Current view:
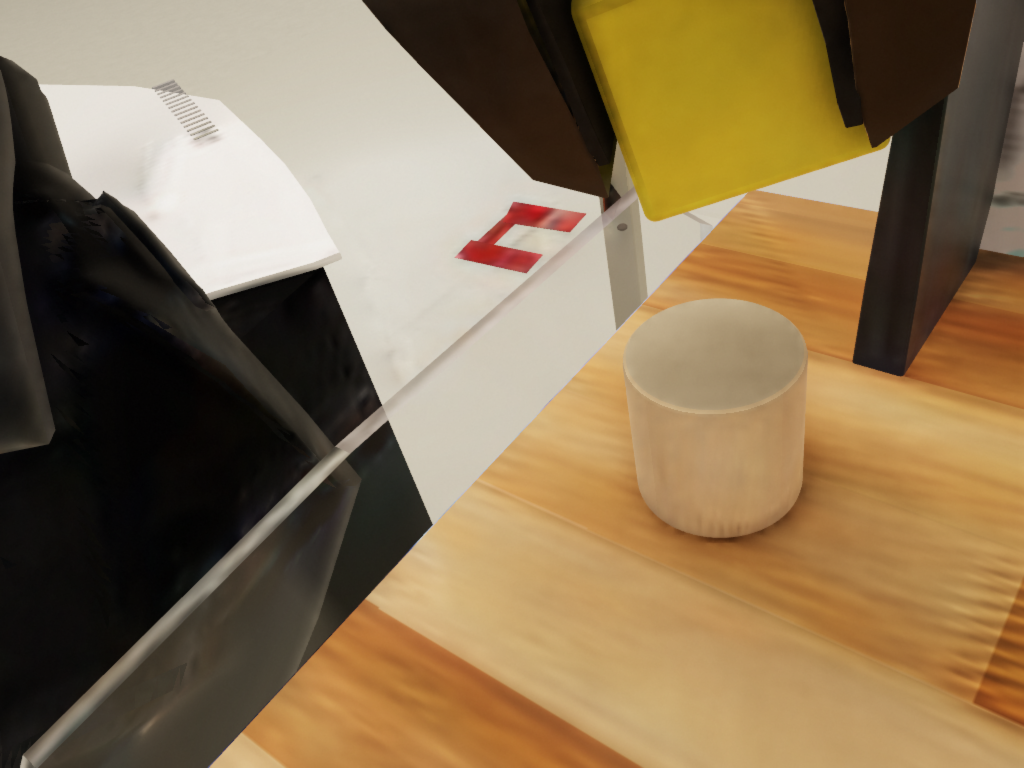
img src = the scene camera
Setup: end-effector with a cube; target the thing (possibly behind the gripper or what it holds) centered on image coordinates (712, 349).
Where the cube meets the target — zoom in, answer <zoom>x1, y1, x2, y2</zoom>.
<zoom>414, 0, 1024, 610</zoom>
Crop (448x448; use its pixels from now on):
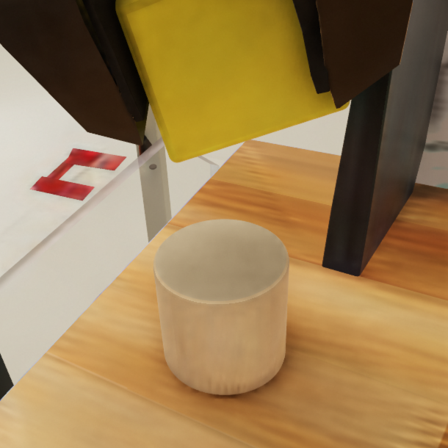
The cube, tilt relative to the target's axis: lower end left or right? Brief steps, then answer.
Lower end at [245, 97]
10 mm back along its center line: [231, 46]
If it were straight, that would be at [244, 41]
The difference has a component of 12.9 px left
At about 6.16 px/mm, that's 12.9 / 6.16 = 2.1 mm
Its top leans asin(2.1 / 10) = 12° that way, so its lower end points right
Answer: Right
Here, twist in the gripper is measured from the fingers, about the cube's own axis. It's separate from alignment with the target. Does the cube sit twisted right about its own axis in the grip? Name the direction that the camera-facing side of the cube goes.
Yes
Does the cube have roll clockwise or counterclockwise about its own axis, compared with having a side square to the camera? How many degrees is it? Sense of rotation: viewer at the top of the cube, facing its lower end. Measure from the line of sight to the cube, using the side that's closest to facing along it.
2 degrees counterclockwise
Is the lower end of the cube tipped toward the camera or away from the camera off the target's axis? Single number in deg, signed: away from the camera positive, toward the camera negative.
3
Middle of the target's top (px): [219, 256]
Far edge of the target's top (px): [219, 217]
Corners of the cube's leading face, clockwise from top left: [161, 86], [310, 33], [353, 110], [172, 168]
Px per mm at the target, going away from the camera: 2.9
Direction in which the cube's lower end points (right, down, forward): [0.39, 0.69, 0.62]
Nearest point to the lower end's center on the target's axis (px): [212, 98]
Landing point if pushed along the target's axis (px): [246, 257]
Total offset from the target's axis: 5.7 mm
